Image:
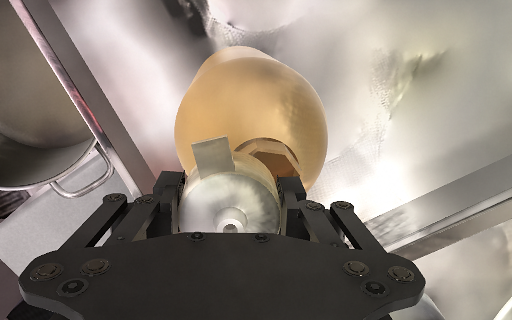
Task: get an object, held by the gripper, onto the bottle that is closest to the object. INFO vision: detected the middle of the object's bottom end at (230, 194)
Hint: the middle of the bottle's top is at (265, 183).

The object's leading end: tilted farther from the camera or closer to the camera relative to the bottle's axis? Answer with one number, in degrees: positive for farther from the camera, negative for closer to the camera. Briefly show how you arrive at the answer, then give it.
If it were straight, the object would be seen about 23° from end-on
It's seen about 24° from end-on
Its back end leans 24 - 23 = 1° farther from the camera, so its leading end points closer to the camera
=> -1
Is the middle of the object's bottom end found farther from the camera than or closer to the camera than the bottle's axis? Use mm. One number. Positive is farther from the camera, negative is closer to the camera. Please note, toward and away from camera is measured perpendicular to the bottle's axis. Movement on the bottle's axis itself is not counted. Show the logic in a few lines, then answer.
Leading end at (230, 194), bottle at (265, 183)
Gap along the axis ≈ 4.1 mm
Pushed straight on, it lands at (230, 190)
Its miss has a component of 2.6 px farther from the camera
Scale that way ≈ 2.28 px/mm
Offset = 2.6 / 2.28 = 1.1 mm
=> 1.1
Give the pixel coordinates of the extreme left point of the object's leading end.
(184, 199)
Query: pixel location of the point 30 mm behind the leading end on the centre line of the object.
(230, 230)
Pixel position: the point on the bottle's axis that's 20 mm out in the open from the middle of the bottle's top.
(270, 203)
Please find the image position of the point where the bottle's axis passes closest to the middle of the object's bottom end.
(266, 187)
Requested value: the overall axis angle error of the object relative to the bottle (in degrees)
1 deg
